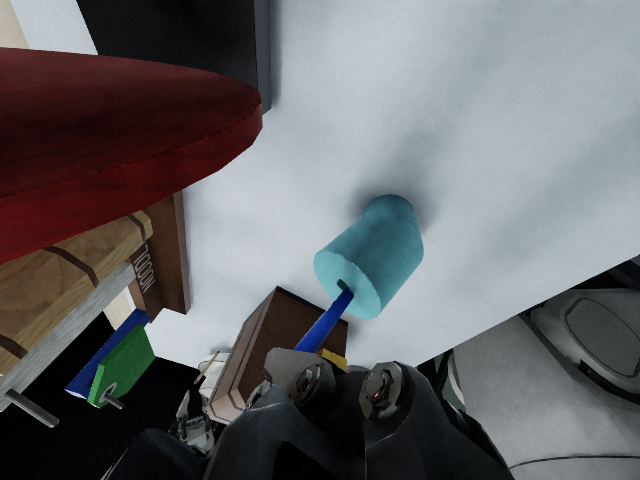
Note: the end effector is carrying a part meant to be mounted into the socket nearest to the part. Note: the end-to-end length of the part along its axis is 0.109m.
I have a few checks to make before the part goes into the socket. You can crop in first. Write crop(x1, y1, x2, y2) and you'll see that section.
crop(300, 240, 400, 340)
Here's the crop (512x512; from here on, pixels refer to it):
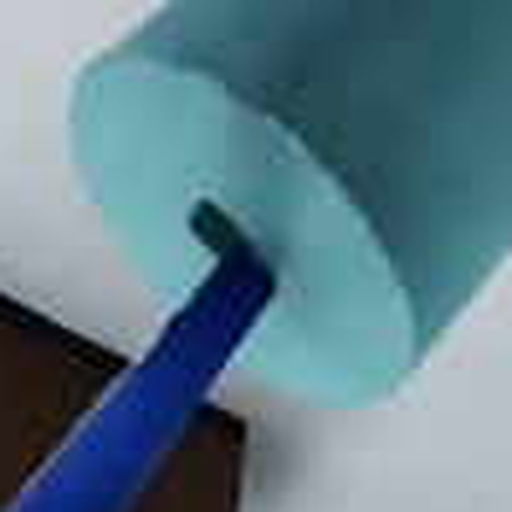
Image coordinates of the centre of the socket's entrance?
[221, 237]
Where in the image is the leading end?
[248, 272]
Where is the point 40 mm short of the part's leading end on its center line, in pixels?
[102, 464]
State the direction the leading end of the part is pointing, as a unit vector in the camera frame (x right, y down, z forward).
[0.49, -0.33, 0.81]
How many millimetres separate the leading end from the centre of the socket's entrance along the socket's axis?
2.4 mm
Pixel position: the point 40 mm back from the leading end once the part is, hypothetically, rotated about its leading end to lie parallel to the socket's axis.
[37, 491]
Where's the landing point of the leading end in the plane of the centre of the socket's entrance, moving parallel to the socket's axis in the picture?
[259, 261]
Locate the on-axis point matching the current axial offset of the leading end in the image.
[210, 248]
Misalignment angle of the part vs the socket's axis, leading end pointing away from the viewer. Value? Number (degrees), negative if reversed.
+23
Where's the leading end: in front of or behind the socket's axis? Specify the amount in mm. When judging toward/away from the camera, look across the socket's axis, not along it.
in front, 3.1 mm
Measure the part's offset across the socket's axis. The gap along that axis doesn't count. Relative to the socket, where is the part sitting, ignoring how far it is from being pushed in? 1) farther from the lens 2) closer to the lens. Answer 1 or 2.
2
